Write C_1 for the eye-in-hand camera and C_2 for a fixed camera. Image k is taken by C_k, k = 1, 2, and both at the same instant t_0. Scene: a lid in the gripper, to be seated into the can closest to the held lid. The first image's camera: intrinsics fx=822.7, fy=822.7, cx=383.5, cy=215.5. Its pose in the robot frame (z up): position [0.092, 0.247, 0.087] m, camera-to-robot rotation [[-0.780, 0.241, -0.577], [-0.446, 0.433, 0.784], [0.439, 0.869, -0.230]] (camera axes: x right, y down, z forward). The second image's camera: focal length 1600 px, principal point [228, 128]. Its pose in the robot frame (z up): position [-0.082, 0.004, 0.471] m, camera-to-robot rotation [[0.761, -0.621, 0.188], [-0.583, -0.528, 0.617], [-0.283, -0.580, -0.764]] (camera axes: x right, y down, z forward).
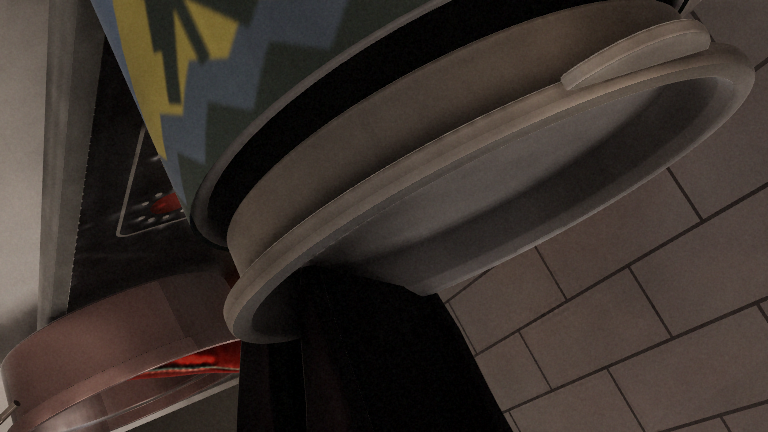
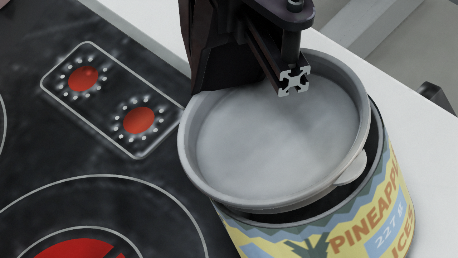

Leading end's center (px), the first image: [455, 152]
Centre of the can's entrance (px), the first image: [447, 122]
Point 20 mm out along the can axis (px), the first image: [529, 274]
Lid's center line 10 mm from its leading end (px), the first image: [492, 225]
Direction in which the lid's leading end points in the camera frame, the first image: [-0.42, -0.88, 0.25]
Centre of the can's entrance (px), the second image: [290, 147]
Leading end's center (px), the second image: [279, 141]
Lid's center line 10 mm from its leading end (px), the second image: [271, 123]
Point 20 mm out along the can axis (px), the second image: [274, 111]
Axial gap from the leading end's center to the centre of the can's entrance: 2.6 mm
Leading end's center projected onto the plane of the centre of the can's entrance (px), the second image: [281, 145]
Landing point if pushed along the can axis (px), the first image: [445, 133]
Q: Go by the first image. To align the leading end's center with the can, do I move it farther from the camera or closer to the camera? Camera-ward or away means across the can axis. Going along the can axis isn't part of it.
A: Closer
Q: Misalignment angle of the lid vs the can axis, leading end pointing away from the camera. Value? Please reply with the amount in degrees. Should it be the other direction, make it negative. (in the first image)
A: 1
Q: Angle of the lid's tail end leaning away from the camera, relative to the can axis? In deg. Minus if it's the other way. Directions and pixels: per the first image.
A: -1
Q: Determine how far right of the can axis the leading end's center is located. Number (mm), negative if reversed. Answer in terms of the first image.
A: -0.8
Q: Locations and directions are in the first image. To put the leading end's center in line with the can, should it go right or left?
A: Right
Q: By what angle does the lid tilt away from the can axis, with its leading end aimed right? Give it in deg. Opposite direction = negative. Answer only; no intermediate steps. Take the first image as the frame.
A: 1
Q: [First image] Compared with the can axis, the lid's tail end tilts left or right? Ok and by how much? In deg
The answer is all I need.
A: Left, 1°
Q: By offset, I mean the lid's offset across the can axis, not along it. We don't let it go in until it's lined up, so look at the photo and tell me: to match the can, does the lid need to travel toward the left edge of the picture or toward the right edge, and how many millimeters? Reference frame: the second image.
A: Toward the right edge, 2.7 mm
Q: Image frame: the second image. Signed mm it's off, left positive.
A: 2.7 mm
